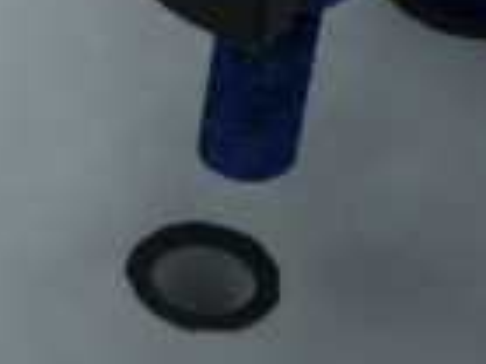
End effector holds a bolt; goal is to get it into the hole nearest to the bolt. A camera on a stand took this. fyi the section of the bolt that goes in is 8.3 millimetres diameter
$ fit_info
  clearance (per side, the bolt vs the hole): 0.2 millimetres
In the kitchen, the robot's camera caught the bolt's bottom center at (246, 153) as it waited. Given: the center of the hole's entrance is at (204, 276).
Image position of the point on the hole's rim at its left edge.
(152, 266)
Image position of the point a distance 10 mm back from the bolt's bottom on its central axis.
(262, 62)
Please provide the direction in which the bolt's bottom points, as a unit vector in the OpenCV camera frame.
[-0.07, 0.71, 0.70]
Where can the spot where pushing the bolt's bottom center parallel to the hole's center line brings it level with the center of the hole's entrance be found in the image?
(229, 243)
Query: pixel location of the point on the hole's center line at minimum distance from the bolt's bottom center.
(221, 186)
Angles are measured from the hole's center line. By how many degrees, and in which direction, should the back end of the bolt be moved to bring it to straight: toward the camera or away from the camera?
3.9°, toward the camera
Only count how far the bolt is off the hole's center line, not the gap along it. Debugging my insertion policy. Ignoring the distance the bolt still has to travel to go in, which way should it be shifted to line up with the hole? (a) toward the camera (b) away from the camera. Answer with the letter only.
a
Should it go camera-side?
Yes.
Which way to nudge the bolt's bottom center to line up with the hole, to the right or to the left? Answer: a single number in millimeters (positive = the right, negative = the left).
-1.5
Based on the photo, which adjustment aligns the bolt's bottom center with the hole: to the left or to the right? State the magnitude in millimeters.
left, 1.5 mm
